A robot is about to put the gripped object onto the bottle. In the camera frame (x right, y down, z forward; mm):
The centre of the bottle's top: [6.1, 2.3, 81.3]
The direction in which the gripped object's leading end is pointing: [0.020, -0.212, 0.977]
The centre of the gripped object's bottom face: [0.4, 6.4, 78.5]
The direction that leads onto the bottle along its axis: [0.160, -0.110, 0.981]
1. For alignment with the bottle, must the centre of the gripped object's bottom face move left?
No

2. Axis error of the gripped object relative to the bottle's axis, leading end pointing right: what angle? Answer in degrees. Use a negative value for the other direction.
-8.0

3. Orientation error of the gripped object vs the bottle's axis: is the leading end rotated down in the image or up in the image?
Up

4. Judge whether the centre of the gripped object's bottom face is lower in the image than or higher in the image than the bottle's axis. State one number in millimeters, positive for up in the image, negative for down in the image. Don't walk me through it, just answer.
-3.8
